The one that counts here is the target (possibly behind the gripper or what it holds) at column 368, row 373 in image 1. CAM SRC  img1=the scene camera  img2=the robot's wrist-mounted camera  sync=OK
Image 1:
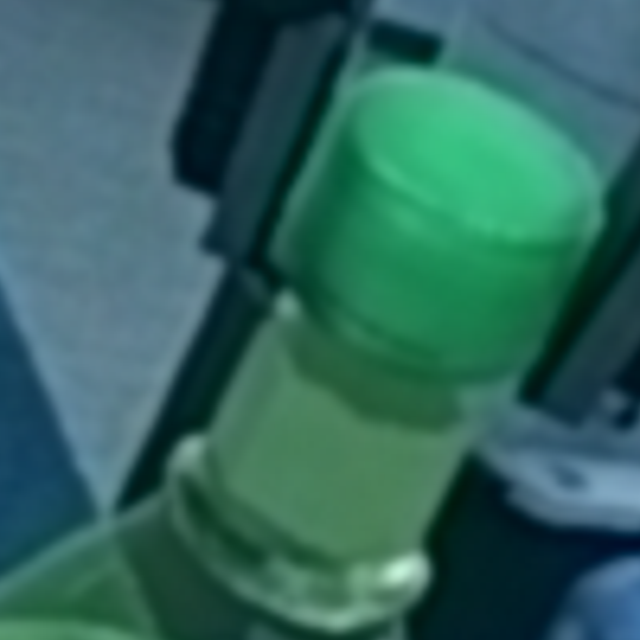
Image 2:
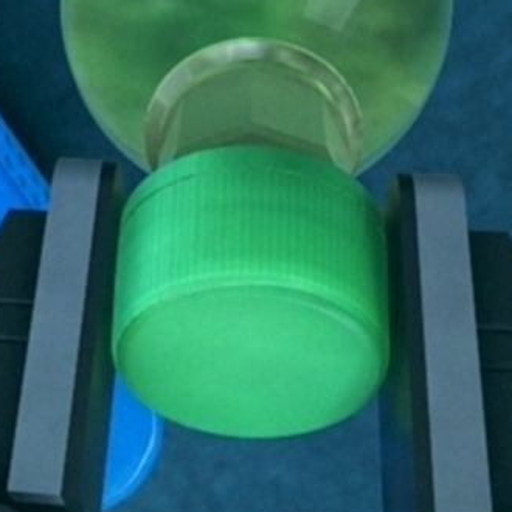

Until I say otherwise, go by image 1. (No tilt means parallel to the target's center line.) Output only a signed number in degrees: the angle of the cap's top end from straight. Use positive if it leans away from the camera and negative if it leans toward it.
-15

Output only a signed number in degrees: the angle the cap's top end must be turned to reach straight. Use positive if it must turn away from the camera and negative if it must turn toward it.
15

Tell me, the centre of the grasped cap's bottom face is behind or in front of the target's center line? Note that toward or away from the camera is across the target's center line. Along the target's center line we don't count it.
Behind

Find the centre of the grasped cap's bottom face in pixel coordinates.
(407, 286)

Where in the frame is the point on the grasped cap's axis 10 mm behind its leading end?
(443, 214)

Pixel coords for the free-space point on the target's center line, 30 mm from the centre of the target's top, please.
(490, 124)

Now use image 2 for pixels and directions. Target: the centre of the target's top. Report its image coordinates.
(251, 213)

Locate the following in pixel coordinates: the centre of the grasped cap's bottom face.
(251, 236)

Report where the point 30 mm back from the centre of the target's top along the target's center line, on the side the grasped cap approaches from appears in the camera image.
(251, 372)

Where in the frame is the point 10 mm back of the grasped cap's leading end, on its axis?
(249, 305)

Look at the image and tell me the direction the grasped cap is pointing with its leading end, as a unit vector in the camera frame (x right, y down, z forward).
[0.09, -0.70, 0.71]

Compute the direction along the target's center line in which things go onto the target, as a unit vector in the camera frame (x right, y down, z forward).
[0.10, -0.48, 0.87]

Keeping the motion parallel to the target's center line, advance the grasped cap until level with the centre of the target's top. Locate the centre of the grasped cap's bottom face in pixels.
(251, 193)

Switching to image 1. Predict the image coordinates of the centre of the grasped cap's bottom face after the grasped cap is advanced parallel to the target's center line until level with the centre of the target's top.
(369, 363)
